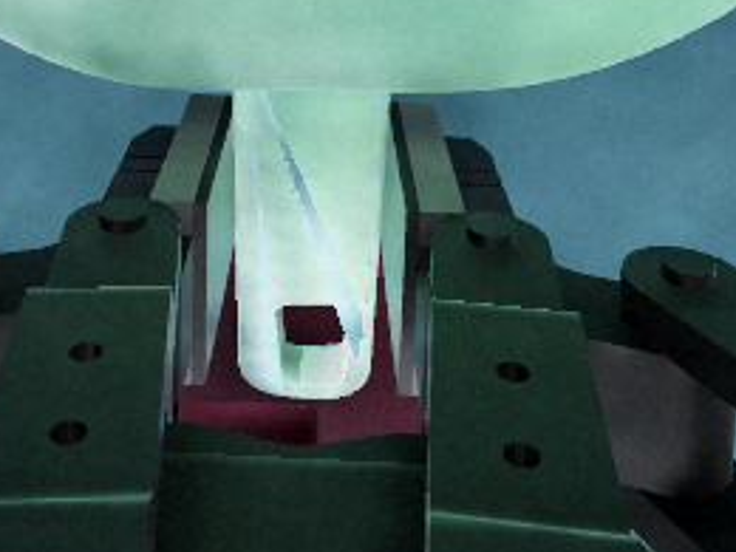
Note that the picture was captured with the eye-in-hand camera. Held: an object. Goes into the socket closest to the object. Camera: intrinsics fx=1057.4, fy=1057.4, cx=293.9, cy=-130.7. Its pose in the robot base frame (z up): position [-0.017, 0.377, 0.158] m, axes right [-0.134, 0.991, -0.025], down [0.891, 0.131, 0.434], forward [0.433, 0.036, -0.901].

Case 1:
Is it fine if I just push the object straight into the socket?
No. Tilt the object's rear end 8 degrees away from the camera, pivoting on its leading end. Move the object 11.4 mm left and 11.1 mm towards the camera. Then slide it straight in.
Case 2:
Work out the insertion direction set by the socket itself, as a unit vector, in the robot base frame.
[0.99, 0.11, 0.00]
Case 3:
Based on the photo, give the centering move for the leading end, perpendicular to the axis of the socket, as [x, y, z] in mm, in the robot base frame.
[1.3, -11.1, 11.4]
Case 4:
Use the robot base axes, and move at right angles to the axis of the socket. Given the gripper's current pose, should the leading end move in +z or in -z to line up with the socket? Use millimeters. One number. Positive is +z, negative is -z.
11.4
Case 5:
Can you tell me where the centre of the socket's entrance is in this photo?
(236, 440)
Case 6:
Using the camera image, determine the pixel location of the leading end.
(306, 377)
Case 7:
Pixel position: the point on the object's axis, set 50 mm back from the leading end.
(312, 183)
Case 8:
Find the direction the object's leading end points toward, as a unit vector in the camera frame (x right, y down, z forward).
[-0.01, 0.83, 0.55]
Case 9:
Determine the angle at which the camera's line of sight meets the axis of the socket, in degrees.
36 degrees
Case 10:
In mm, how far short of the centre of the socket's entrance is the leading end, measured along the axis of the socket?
1.0 mm
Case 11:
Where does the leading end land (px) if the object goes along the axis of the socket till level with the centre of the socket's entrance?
(306, 381)
